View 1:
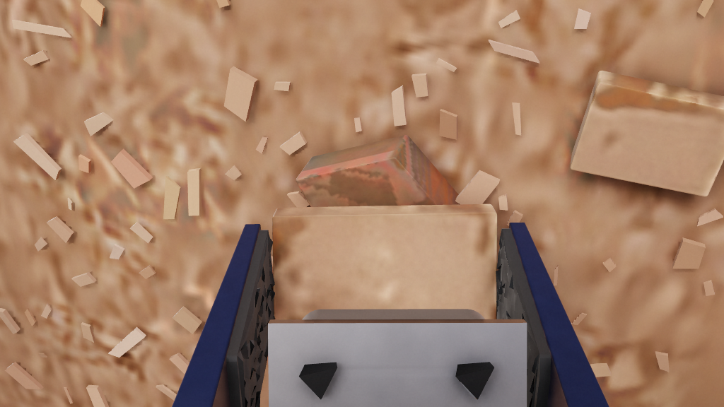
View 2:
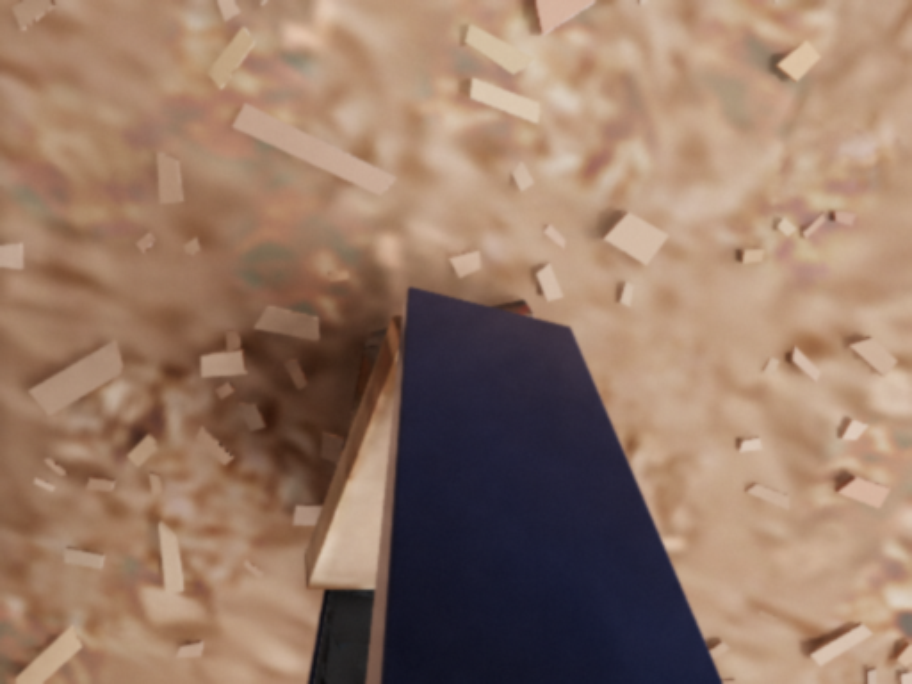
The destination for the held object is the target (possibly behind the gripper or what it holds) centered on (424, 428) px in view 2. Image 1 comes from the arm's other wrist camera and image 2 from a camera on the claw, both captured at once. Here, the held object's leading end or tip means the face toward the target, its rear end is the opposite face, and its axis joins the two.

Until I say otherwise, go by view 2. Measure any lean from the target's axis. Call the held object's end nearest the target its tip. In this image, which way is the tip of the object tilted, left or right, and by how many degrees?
Left, 11.5 degrees

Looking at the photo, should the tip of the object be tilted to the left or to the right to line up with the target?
To the right.

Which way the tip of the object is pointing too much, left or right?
It points too much to the left.

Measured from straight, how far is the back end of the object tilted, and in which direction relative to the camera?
18.1°, away from the camera

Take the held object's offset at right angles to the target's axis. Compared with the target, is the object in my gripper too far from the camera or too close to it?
It's too close to the camera.

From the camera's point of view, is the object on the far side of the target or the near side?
The near side
